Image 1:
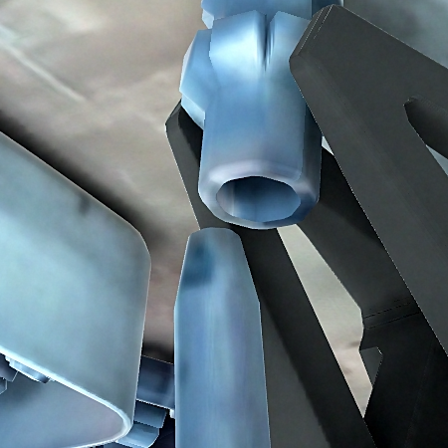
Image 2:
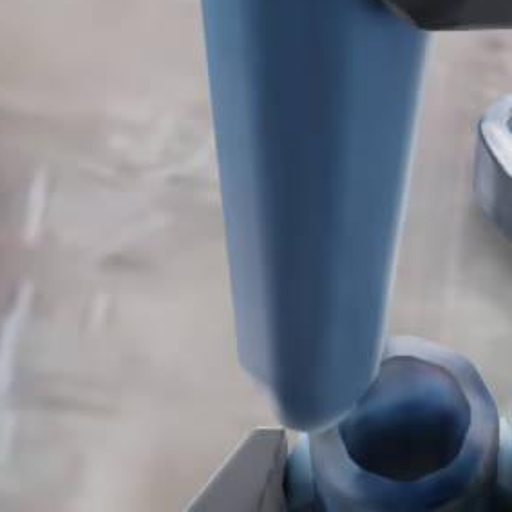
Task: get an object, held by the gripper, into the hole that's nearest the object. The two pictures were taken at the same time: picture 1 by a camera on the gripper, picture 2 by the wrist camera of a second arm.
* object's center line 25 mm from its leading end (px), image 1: (222, 439)
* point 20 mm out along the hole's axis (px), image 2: (401, 281)

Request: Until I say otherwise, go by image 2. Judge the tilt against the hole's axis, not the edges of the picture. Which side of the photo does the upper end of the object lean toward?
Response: The right.
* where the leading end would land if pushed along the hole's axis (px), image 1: (215, 216)
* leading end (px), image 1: (213, 240)

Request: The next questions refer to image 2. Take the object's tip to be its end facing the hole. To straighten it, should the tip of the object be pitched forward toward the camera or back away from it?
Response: The tip should be pitched forward toward the camera.

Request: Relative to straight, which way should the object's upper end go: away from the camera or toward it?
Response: Its upper end should go away from the camera.
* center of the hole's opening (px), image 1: (258, 199)
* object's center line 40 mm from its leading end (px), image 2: (317, 88)
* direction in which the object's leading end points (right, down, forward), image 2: [-0.10, 0.58, 0.81]
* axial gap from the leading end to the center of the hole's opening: 4 mm

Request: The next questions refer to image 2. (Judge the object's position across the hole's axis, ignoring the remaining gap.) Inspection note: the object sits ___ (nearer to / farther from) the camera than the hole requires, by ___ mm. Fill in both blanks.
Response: Farther from, 1 mm

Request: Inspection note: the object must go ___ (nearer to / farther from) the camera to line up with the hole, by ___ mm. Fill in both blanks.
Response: Nearer to, 1 mm
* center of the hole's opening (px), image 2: (404, 416)
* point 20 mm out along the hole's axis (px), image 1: (248, 350)
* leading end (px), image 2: (310, 390)
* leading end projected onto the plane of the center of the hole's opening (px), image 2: (313, 411)
